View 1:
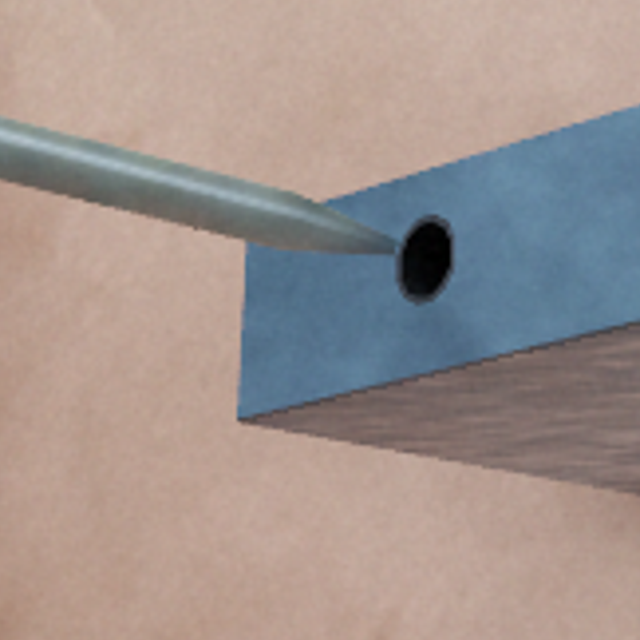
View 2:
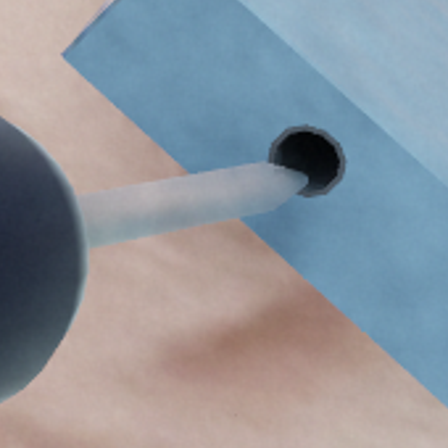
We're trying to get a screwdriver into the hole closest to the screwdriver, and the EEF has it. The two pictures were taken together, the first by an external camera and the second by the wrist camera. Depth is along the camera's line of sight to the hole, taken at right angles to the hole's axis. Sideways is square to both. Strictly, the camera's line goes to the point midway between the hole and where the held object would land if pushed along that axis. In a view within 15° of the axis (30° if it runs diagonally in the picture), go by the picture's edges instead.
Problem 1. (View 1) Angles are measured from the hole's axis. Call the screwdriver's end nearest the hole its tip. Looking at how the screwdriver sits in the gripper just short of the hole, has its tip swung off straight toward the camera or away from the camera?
Its tip has swung 20° toward the camera.
